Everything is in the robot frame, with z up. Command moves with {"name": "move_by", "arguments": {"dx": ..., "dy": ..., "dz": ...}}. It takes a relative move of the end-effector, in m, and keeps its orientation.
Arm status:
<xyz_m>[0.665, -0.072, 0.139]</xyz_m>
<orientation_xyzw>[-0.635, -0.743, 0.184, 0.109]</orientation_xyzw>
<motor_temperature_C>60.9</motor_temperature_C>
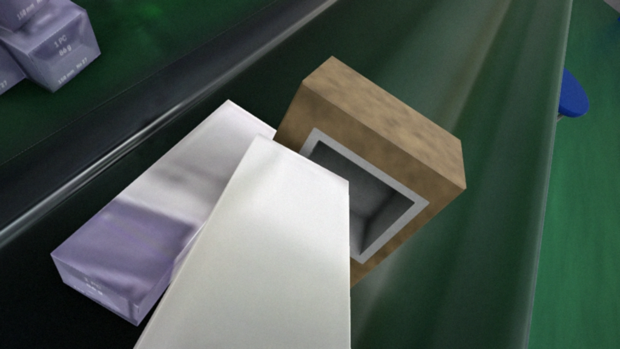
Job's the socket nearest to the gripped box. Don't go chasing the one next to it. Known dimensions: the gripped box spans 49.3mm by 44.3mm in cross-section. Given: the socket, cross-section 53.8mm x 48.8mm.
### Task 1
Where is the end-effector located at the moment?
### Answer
[0.665, -0.072, 0.139]

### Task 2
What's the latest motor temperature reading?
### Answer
60.9 C
